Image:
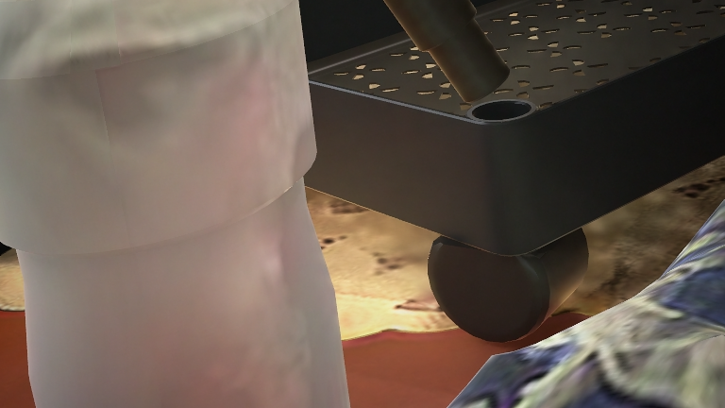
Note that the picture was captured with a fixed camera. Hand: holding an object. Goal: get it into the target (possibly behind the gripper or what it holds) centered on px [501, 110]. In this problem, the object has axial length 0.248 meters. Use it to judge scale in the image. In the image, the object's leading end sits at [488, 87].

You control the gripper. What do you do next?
Tilt the object's rear end 28.6 deg right, pivoting on its leading end. Shift the object 2.7 mm right. Then slide it straight in.
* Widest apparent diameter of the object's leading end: 56 px
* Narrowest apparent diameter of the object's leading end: 14 px
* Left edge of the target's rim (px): [473, 113]
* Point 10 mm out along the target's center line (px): [498, 71]
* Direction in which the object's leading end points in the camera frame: [0.59, 0.76, 0.27]
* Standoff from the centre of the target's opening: 6.3 mm
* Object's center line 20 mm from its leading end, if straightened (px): [480, 7]
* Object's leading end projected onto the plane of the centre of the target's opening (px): [490, 111]
